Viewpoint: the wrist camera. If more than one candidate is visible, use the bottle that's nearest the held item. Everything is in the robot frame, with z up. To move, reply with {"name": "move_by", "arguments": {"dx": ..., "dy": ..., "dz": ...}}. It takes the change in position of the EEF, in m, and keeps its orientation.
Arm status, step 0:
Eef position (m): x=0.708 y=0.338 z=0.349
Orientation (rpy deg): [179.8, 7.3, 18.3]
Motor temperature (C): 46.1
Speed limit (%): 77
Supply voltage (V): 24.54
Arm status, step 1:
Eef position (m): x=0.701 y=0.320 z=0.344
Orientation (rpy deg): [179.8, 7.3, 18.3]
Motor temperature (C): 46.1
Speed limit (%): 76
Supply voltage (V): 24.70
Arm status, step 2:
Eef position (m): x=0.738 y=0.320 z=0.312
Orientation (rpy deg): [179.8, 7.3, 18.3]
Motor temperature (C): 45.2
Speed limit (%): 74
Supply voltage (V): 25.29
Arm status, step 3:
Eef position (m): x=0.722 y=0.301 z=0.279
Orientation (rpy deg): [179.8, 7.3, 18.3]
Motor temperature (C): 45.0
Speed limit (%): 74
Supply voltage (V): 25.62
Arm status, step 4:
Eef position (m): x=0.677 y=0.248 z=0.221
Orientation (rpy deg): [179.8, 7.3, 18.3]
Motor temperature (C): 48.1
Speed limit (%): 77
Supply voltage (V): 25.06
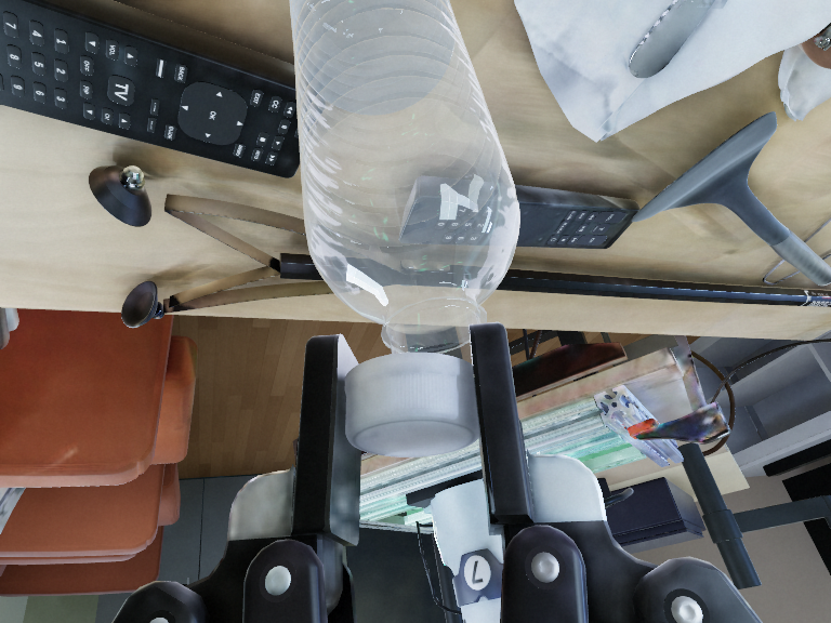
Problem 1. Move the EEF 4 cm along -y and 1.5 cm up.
{"name": "move_by", "arguments": {"dx": 0.000, "dy": -0.040, "dz": 0.015}}

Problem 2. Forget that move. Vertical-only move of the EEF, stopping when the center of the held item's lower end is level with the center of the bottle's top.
{"name": "move_by", "arguments": {"dx": 0.000, "dy": 0.000, "dz": -0.021}}
